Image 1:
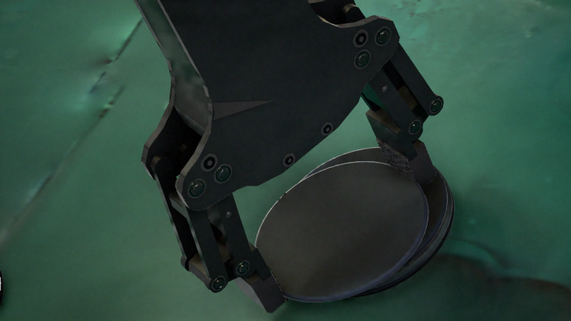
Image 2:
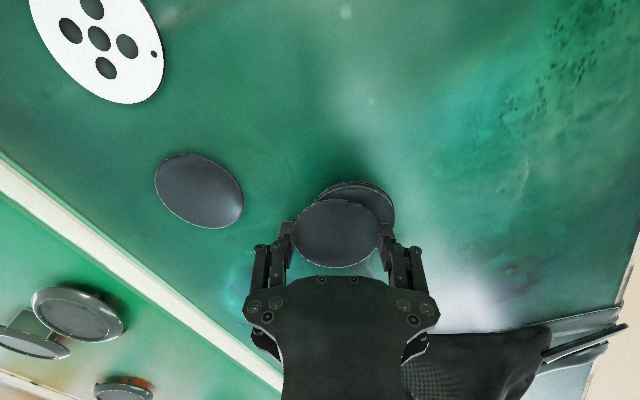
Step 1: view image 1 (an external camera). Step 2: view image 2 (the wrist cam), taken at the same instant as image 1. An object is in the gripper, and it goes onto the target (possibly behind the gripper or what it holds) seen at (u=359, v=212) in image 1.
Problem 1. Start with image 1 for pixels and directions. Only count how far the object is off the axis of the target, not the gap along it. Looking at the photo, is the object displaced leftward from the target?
Yes

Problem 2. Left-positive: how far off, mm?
8.7 mm

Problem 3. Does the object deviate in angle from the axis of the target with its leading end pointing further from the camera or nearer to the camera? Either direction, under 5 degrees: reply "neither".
neither

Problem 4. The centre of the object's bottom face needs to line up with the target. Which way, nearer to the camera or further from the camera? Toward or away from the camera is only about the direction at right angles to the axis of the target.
further
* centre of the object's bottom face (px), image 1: (341, 232)
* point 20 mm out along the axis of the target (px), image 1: (341, 174)
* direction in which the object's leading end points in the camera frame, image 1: [0.35, 0.67, 0.65]
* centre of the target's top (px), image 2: (351, 225)
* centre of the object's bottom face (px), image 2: (335, 235)
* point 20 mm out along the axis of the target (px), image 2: (353, 244)
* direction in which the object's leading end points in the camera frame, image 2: [0.03, -0.53, 0.85]
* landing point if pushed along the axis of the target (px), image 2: (335, 231)
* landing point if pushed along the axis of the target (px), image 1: (345, 240)

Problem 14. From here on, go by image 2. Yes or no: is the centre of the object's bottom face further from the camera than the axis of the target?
yes

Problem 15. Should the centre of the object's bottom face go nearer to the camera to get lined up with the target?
yes
